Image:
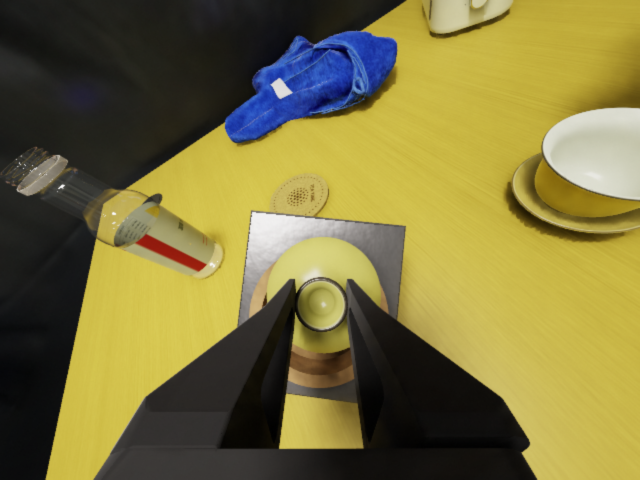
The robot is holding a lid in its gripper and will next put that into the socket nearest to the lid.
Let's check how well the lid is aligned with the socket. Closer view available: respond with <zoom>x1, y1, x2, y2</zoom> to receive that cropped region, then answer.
<zoom>100, 140, 420, 460</zoom>
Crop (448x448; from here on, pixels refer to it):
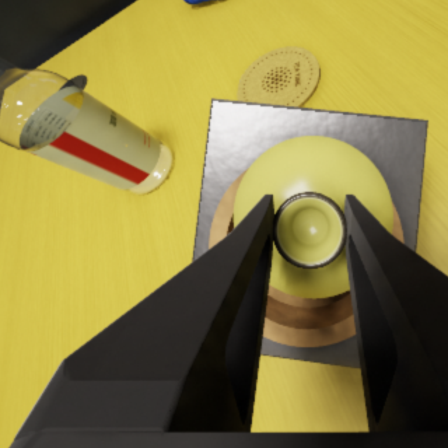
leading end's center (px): (312, 214)
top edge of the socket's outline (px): (305, 166)
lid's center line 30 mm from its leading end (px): (309, 228)
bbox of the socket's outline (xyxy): [226, 167, 385, 328]
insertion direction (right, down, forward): [0.04, 0.04, 1.00]
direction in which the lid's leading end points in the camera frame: [0.05, 0.07, 1.00]
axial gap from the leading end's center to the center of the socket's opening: 1.4 mm
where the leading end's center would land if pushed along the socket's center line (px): (312, 214)
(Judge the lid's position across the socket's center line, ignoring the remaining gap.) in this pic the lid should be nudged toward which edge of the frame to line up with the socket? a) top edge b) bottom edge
b
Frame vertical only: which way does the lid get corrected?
Toward the bottom
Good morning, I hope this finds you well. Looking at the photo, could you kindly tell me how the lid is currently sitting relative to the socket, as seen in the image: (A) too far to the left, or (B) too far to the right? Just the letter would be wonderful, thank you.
B
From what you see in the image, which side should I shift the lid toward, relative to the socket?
The left
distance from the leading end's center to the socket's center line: 16.1 mm
